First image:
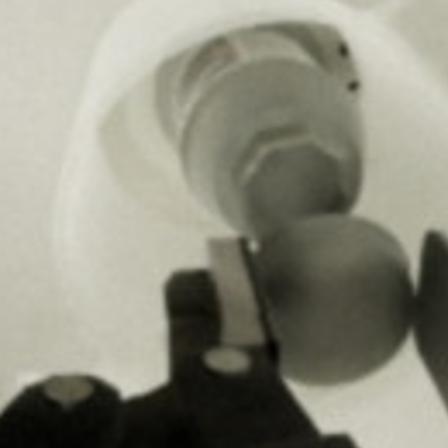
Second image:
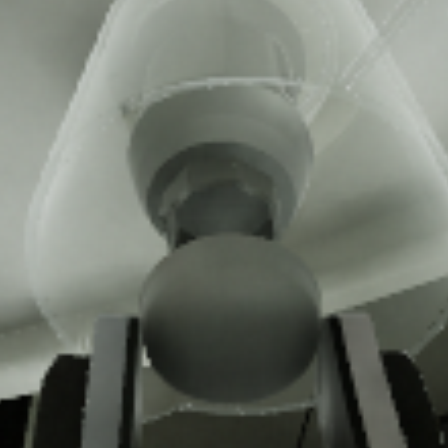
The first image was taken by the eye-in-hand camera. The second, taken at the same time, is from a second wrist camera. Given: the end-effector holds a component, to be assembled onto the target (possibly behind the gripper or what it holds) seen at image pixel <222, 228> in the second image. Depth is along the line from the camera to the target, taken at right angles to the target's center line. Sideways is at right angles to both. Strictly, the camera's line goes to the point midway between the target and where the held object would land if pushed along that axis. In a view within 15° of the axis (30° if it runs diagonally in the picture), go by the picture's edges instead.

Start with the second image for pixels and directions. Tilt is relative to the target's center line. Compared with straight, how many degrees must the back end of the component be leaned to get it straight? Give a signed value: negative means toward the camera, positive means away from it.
+8°
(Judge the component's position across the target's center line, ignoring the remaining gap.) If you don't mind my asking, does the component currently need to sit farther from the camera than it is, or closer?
farther
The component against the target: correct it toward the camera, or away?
away
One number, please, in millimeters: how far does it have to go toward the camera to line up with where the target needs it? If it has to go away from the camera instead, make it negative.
-5.4 mm
